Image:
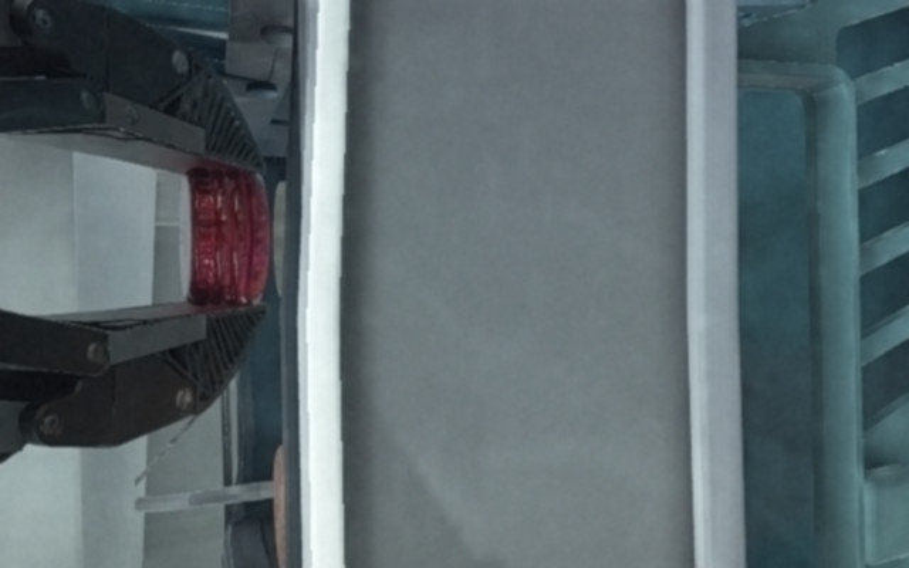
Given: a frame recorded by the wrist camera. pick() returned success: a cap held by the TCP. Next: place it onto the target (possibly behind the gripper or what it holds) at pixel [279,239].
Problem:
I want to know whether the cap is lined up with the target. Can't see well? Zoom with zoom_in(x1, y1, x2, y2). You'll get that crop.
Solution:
zoom_in(110, 140, 350, 380)
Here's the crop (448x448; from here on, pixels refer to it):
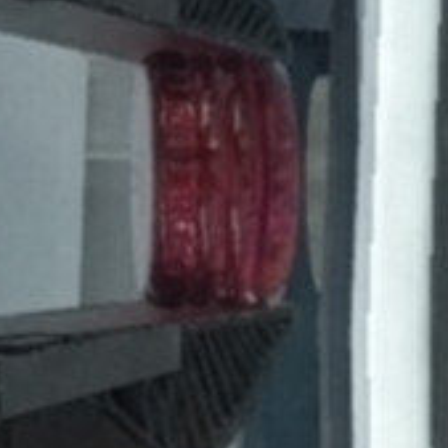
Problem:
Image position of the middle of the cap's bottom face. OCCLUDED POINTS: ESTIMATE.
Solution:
[275, 183]
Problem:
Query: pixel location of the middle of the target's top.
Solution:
[317, 184]
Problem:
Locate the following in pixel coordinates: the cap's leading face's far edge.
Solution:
[251, 183]
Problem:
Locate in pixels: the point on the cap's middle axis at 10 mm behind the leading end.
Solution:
[206, 181]
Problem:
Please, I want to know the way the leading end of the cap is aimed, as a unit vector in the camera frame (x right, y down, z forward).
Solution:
[0.87, -0.01, 0.49]
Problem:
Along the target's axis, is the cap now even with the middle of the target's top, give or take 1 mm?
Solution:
no
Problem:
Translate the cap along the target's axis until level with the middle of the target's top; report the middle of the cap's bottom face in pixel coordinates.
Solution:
[317, 184]
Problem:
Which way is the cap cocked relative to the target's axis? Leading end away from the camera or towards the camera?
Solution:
away
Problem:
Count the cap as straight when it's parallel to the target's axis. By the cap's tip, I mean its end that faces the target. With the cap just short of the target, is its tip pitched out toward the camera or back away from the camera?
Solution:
Back away from the camera
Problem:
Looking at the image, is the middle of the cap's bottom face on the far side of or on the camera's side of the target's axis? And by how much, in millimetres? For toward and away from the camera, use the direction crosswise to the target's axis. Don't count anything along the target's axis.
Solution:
Unclear from this view: probably between 11.0 mm to the camera's side and 3.0 mm to the far side. I'd look again from closer, or from another side.
